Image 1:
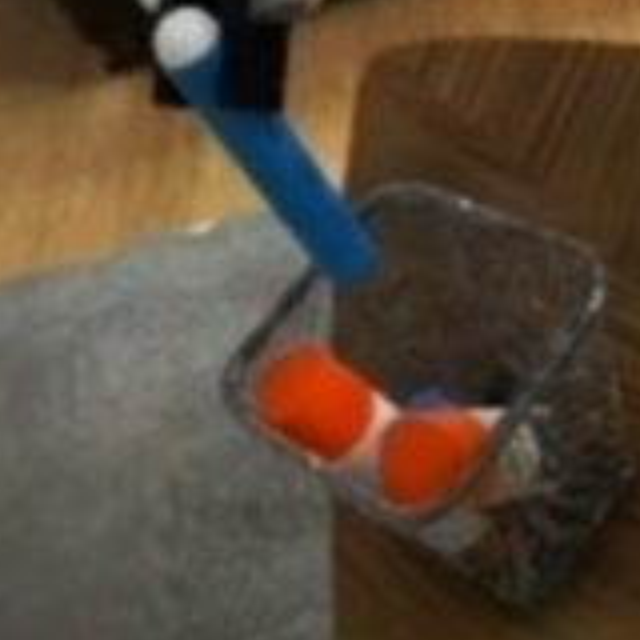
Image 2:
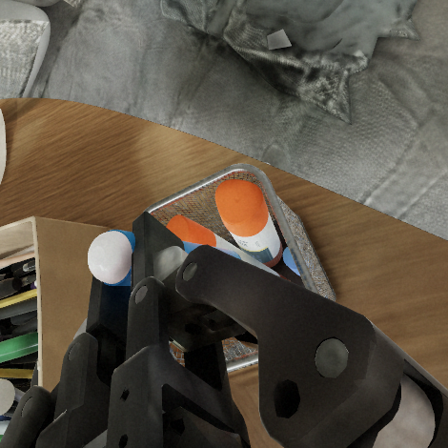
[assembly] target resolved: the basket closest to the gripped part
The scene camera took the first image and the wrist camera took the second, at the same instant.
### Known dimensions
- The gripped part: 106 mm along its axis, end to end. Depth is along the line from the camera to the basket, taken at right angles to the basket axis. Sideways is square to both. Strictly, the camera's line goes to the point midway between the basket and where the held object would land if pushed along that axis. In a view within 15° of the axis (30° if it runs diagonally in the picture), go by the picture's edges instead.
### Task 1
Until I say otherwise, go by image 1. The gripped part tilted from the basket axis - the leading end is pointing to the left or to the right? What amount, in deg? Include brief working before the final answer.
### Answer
Leading end at (348, 261)
50 mm back along its center line: (273, 158)
If it were straight, that would be at (275, 157)
The difference has a component of 1.9 px to the left
At about 3.63 px/mm, that's 1.9 / 3.63 = 0.5 mm
Its back end leans asin(0.5 / 50) = 1° that way, so its leading end points to the right
=> 1° right
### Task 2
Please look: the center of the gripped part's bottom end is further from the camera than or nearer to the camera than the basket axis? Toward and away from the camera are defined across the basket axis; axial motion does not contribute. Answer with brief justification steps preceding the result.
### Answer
Image 1: leading end at (348, 261), basket at (400, 334)
Image 2: leading end at (227, 267), basket at (215, 266)
Let g be the gap along the axis, d the offset away from image 1's camera, and s the offset to the right in image 1
s ≈ 0.0 mm
In image 1 it looks 26.3 mm out along the axis: 0.65 g + 0.76 d = 26.3
In image 2 it looks -6.5 mm out along the axis: 0.44 g - 0.9 d = -6.5
Solving: g = 20.4 mm, d = 17.2 mm
=> Further
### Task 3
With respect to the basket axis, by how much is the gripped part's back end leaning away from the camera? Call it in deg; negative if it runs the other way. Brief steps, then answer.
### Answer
If it were straight, the gripped part would be seen about 44° from end-on
It's seen about 45° from end-on
Its back end leans 45 - 44 = 1° further from the camera, so its leading end points nearer to the camera
=> 1
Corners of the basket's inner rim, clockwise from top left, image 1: (385, 179), (608, 269), (419, 526), (213, 392)
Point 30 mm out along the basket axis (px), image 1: (360, 277)
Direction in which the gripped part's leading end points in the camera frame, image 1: [0.48, 0.61, 0.63]
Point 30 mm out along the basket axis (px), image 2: (189, 264)
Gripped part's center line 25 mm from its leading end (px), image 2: (206, 265)
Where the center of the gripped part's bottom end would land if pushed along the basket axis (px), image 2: (243, 268)
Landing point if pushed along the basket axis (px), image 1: (375, 299)
